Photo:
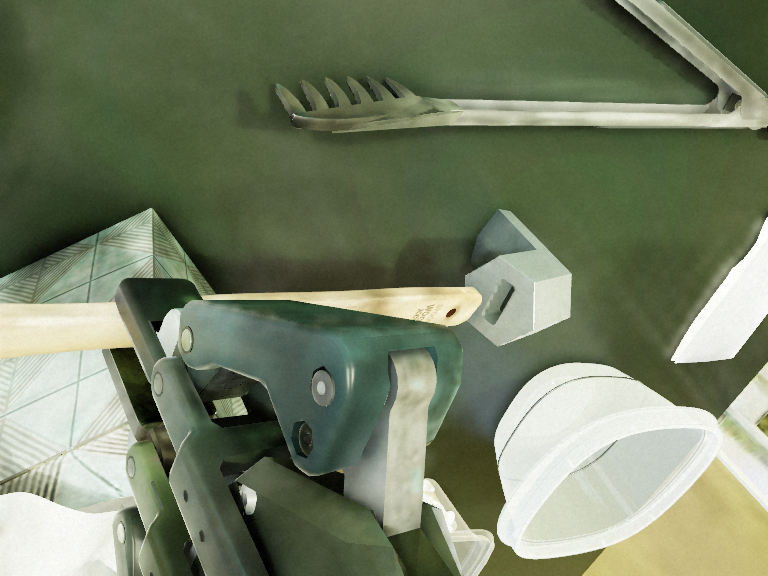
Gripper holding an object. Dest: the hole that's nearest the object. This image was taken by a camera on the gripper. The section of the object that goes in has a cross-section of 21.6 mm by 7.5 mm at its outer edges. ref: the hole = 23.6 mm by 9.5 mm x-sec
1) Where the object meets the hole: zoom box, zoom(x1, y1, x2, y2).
zoom(360, 220, 580, 440)
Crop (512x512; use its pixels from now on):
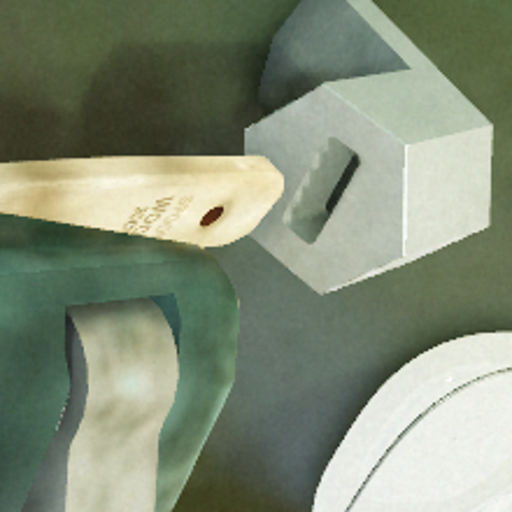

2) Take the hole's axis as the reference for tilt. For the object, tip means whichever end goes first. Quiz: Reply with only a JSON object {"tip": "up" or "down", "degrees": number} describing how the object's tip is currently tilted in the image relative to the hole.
{"tip": "down", "degrees": 6}

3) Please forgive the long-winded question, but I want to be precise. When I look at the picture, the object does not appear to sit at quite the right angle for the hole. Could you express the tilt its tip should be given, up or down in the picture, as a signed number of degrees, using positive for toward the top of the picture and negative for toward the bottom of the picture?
+6°

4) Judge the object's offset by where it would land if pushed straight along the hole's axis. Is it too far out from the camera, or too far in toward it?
Too far out from the camera, 13.4 mm.

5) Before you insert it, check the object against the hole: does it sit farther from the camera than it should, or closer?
Farther

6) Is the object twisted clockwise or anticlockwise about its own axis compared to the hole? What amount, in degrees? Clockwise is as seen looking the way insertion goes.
8 degrees clockwise

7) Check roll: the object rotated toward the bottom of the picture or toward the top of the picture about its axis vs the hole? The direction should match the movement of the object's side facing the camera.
down
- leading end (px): [261, 198]
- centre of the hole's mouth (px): [320, 190]
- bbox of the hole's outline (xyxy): [279, 132, 363, 247]
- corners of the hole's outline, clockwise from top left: [328, 132], [363, 158], [312, 247], [279, 221]
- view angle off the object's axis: 35 degrees
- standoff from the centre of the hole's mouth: 2.3 mm
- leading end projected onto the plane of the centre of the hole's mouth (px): [267, 197]
